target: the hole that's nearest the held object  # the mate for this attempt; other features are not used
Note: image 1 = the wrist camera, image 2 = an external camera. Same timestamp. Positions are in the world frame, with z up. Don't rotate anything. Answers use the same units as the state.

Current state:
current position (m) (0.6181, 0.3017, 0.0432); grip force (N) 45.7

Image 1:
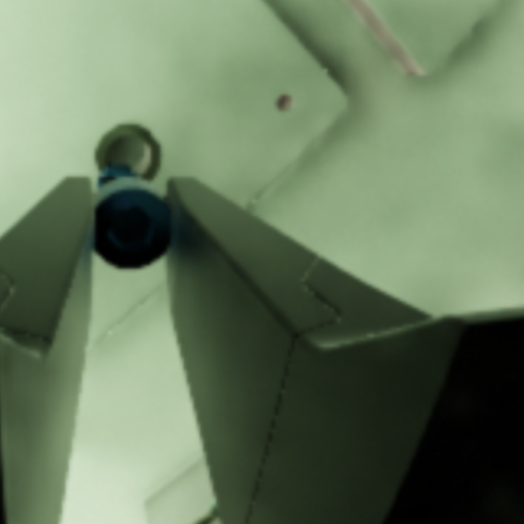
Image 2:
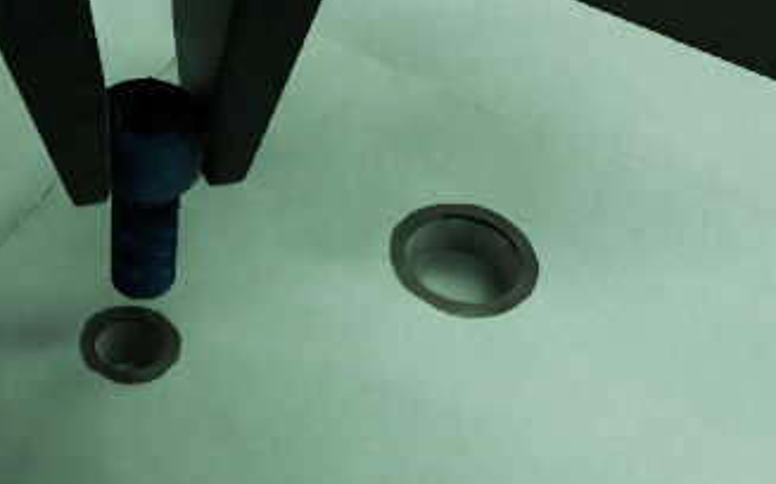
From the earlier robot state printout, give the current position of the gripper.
(0.6181, 0.3017, 0.0432)

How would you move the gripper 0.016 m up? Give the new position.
(0.6181, 0.3017, 0.0592)
